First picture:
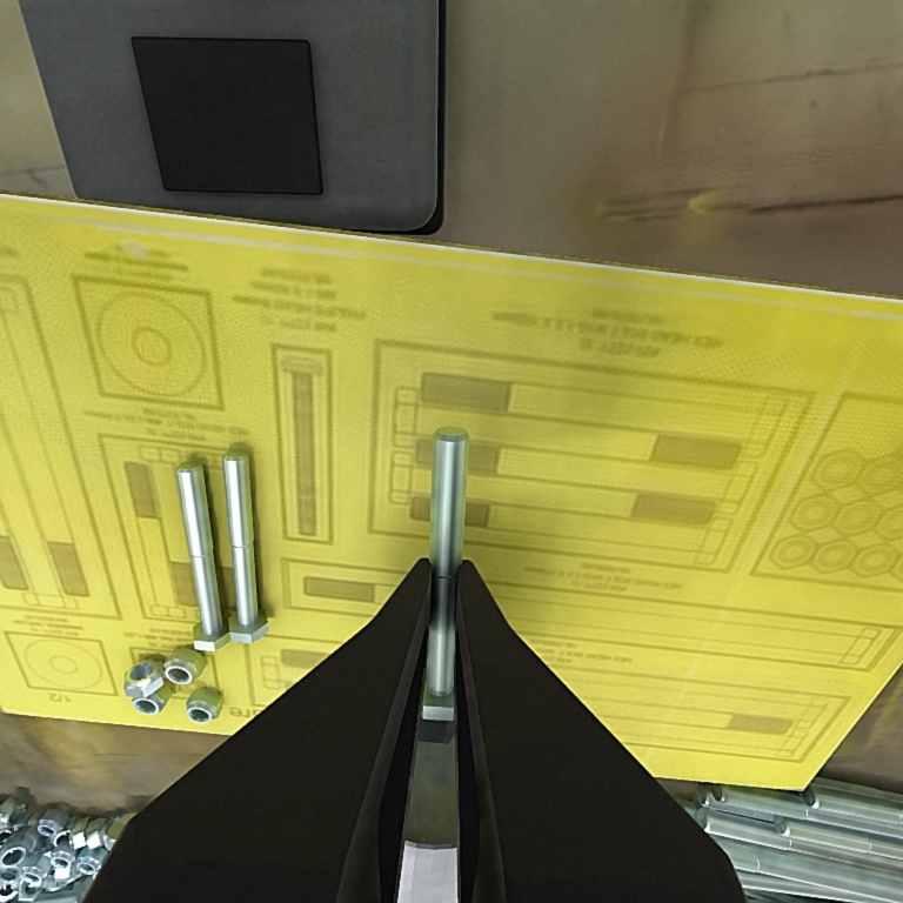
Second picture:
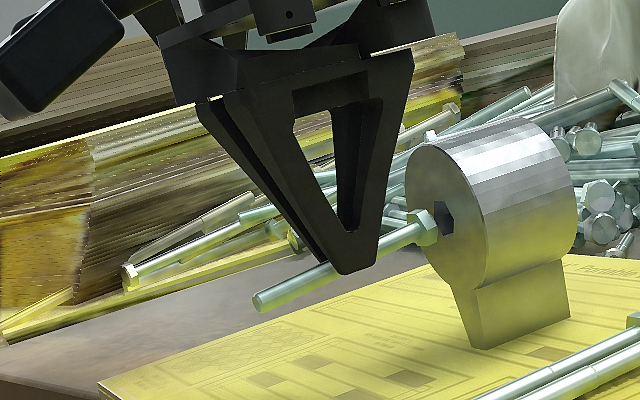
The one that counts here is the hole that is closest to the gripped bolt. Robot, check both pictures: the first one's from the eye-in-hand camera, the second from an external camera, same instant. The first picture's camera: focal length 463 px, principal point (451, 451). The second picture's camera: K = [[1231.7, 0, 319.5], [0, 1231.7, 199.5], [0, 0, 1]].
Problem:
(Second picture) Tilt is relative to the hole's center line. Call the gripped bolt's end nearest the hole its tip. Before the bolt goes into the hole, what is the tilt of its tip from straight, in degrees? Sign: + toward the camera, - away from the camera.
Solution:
-2°
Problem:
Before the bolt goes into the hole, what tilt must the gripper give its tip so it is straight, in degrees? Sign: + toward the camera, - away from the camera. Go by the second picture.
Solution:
+2°
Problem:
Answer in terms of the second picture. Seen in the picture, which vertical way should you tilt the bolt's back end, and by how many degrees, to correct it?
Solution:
Up, 5°
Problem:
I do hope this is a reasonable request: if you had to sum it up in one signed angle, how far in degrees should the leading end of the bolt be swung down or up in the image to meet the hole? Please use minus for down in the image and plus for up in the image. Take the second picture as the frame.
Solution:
-5°
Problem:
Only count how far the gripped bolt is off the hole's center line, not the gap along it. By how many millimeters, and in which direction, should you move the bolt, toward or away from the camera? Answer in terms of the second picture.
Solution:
0.6 mm toward the camera
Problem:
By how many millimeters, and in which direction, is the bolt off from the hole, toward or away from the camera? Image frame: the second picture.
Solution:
0.6 mm away from the camera
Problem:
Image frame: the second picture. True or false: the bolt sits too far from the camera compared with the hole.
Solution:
True
